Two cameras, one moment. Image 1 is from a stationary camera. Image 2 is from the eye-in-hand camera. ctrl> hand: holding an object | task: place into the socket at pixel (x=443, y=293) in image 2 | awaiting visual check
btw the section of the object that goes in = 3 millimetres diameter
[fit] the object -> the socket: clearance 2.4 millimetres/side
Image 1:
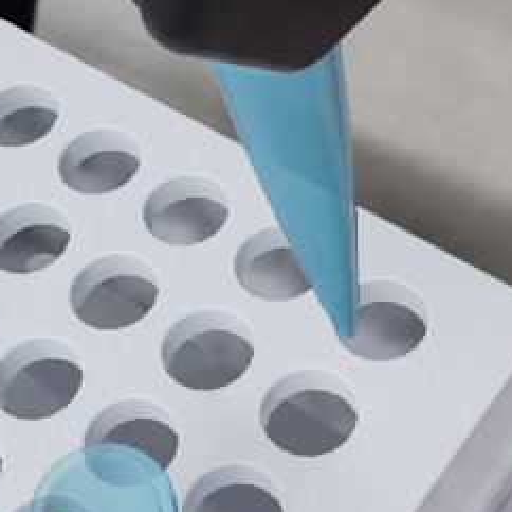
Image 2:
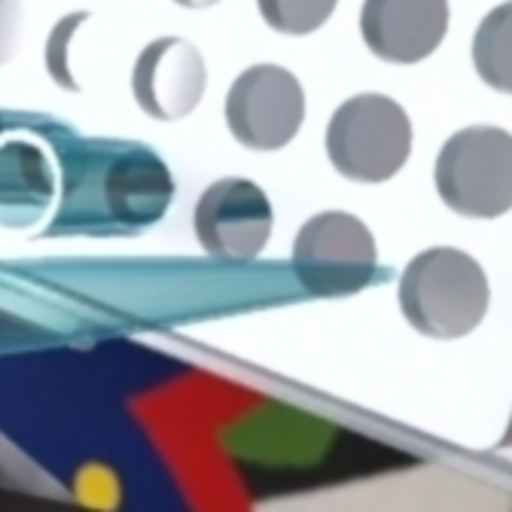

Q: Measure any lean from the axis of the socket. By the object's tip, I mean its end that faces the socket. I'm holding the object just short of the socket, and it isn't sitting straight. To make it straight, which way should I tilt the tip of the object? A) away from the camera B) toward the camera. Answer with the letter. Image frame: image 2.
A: A
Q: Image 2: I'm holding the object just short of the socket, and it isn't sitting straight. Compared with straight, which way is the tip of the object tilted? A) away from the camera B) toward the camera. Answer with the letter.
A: B
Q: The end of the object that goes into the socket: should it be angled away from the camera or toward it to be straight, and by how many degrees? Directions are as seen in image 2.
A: Away from the camera, 12°
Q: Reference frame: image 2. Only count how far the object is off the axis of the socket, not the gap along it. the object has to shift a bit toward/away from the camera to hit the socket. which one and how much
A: toward, 3.3 mm
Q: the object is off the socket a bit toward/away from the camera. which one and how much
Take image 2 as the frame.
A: away, 3.3 mm
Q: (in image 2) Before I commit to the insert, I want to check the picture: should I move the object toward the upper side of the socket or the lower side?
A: Move it toward the lower side in the picture.
